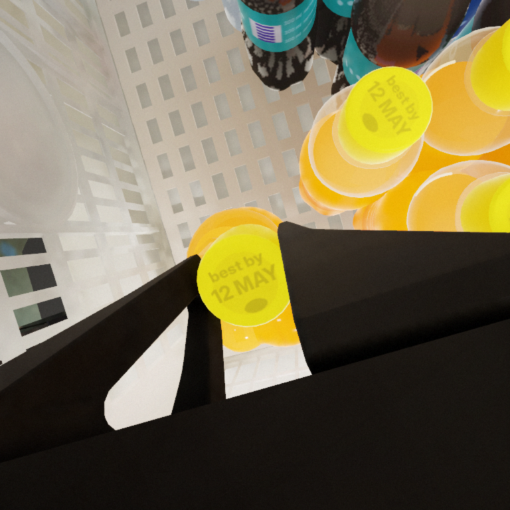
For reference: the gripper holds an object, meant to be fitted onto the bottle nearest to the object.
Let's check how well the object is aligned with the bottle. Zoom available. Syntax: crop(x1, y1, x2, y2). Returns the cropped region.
crop(150, 160, 380, 390)
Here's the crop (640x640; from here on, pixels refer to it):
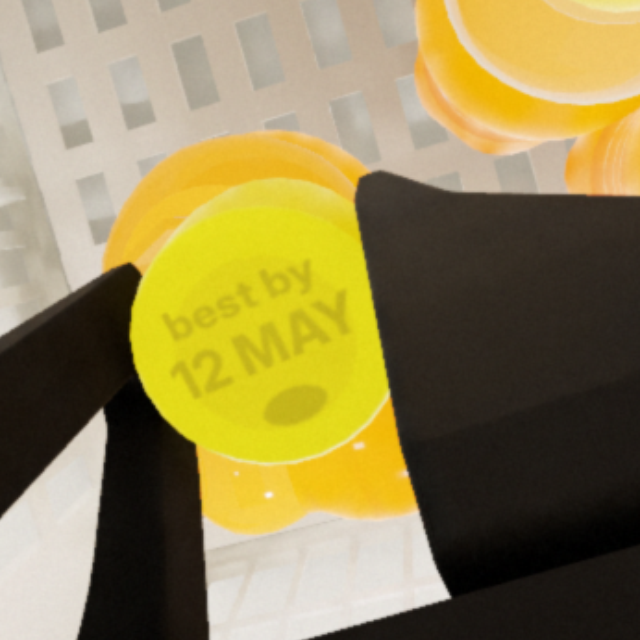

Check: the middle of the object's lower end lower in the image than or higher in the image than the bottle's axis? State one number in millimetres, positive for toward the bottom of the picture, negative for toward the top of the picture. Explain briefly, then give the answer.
Leading end at [280, 291], bottle at [195, 300]
Gap along the axis ≈ 9.0 mm
Pushed straight on, it lands at [290, 284]
Its miss has a component of 17.8 px toward the top of the picture
Scale that way ≈ 7.59 px/mm
Offset = 17.8 / 7.59 = 2.3 mm
So: -2.3

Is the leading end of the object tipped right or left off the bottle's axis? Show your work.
Leading end at [280, 291]
10 mm back along its center line: [272, 317]
If it were straight, that would be at [268, 302]
The difference has a component of 4.1 px right
At about 9.09 px/mm, that's 4.1 / 9.09 = 0.5 mm
Its rear end leans asin(0.5 / 10) = 3° that way, so its leading end points left
So: left

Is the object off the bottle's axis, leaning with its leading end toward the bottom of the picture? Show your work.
Leading end at [280, 291]
10 mm back along its center line: [272, 317]
If it were straight, that would be at [268, 302]
The difference has a component of 15.4 px toward the bottom of the picture
At about 9.12 px/mm, that's 15.4 / 9.12 = 1.7 mm
Its rear end leans asin(1.7 / 10) = 10° that way, so its leading end points toward the top of the picture
So: no
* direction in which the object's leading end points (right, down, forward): [0.08, -0.25, 0.97]
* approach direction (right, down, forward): [0.12, -0.08, 0.99]
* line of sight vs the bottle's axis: 15°
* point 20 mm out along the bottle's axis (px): [153, 322]
